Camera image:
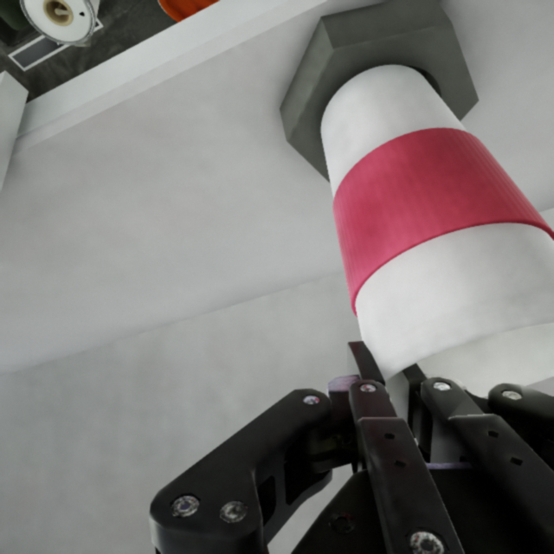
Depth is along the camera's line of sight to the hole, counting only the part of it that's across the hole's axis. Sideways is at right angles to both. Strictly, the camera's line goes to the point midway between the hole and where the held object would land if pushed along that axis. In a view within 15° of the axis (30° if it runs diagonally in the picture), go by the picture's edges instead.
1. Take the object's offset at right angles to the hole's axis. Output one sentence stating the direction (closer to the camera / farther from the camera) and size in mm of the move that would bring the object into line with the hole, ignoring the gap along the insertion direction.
Move it 7 mm farther from the camera.
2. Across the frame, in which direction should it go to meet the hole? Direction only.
right
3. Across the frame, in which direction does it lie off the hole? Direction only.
left
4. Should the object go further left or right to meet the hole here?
right
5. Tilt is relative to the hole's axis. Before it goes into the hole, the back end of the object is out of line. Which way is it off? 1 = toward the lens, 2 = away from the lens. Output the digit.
1
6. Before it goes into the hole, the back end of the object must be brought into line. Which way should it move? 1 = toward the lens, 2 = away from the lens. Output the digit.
2
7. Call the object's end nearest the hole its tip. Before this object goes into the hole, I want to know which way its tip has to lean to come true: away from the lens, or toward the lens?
Toward the lens
